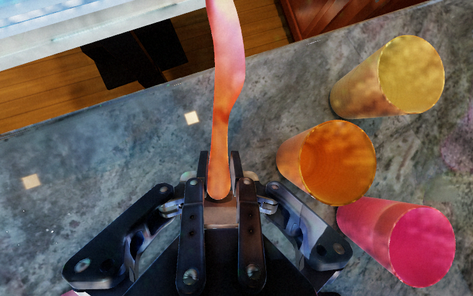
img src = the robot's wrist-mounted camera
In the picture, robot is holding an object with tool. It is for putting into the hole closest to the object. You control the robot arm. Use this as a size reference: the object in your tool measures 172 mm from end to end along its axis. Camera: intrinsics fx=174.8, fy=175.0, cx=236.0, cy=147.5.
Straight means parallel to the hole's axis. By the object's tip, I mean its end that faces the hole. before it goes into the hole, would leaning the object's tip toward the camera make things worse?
yes
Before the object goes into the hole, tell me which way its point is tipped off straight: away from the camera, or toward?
Toward
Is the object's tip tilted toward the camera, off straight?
Yes.
